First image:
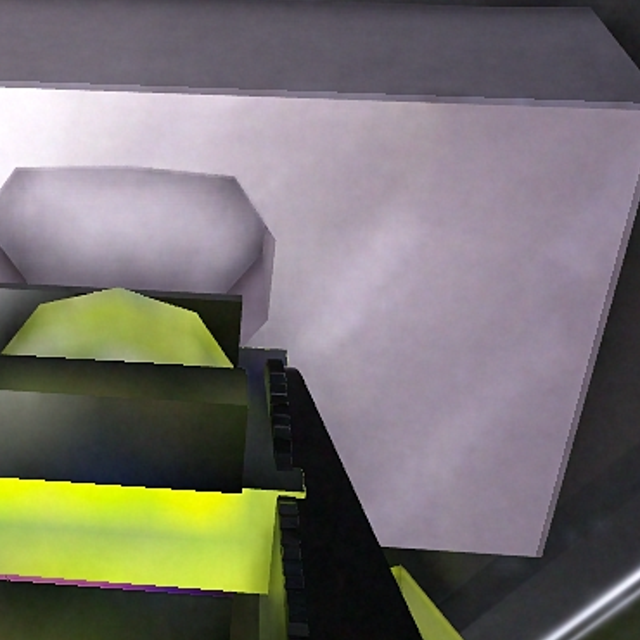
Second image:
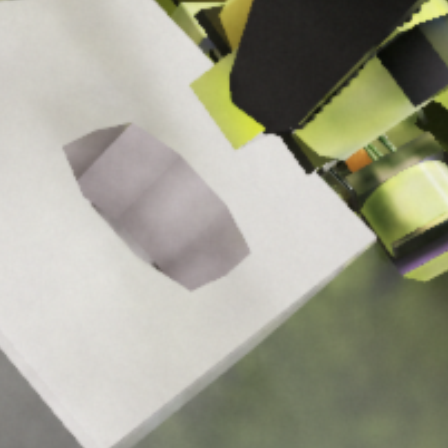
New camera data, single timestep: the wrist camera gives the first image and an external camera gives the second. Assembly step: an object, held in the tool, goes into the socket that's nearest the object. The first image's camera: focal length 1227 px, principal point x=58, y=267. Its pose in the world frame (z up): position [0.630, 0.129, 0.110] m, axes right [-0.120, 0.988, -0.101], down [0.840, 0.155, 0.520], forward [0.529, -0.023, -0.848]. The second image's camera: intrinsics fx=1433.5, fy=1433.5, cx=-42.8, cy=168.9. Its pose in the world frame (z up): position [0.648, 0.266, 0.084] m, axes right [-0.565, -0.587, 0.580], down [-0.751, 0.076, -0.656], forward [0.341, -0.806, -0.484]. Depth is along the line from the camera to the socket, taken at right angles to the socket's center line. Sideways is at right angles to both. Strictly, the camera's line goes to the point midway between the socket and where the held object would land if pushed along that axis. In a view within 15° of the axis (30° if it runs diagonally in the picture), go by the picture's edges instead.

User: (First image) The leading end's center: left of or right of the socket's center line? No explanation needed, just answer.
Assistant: right
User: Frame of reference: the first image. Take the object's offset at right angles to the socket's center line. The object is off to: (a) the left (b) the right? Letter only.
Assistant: b
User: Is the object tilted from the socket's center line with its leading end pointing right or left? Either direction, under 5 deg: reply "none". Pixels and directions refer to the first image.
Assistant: none
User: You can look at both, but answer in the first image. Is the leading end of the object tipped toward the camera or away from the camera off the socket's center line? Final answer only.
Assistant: away
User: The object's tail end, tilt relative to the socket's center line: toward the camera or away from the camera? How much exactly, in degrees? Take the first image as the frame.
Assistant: toward, 8.1 deg
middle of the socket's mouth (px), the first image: x=121, y=273
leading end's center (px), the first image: x=118, y=385
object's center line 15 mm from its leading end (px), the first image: x=102, y=498
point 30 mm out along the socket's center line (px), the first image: x=94, y=517
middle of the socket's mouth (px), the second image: x=159, y=201
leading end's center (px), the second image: x=254, y=101
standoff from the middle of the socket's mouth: 15 mm
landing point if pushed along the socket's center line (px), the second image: x=155, y=200
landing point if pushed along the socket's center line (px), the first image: x=129, y=277
